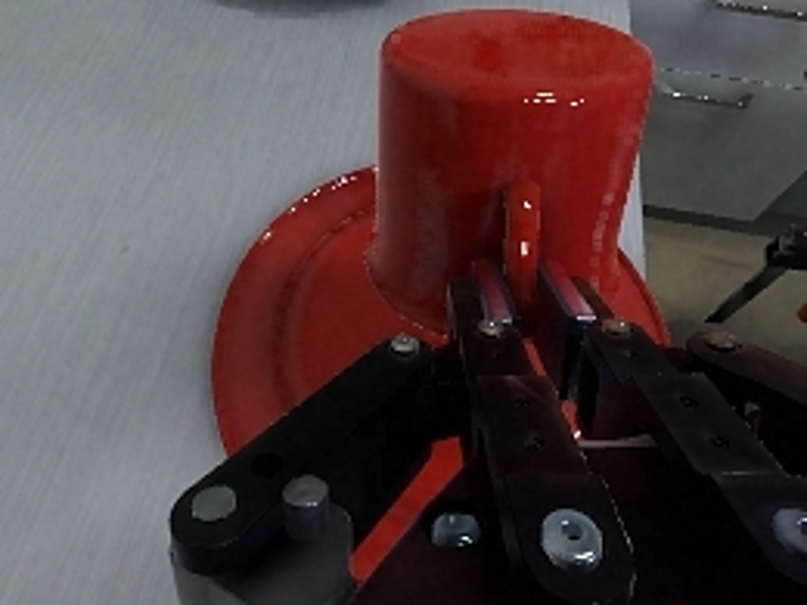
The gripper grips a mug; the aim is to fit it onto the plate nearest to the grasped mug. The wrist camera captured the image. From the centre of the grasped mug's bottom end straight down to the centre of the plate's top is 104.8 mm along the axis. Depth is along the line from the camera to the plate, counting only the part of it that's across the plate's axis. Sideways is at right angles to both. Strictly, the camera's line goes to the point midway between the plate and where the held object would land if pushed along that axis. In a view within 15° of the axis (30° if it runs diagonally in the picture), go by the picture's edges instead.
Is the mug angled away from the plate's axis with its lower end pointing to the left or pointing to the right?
right
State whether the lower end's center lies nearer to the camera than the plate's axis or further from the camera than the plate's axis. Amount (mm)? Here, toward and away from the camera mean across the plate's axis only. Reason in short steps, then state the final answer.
Lower end at (488, 260), plate at (449, 331)
Gap along the axis ≈ 104.8 mm
Pushed straight on, it lands at (451, 354)
Its miss has a component of 20.9 px nearer to the camera
Scale that way ≈ 1.77 px/mm
Offset = 20.9 / 1.77 = 11.8 mm
So: nearer, 11.8 mm
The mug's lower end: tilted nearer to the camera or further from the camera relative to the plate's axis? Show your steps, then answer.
Lower end at (488, 260)
50 mm back along its center line: (502, 137)
If it were straight, that would be at (519, 182)
The difference has a component of 47.3 px further from the camera
At about 2.51 px/mm, that's 47.3 / 2.51 = 18.8 mm
Its tail end leans asin(18.8 / 50) = 22° that way, so its lower end points nearer to the camera
So: nearer
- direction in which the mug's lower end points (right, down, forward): [0.00, 0.82, 0.57]
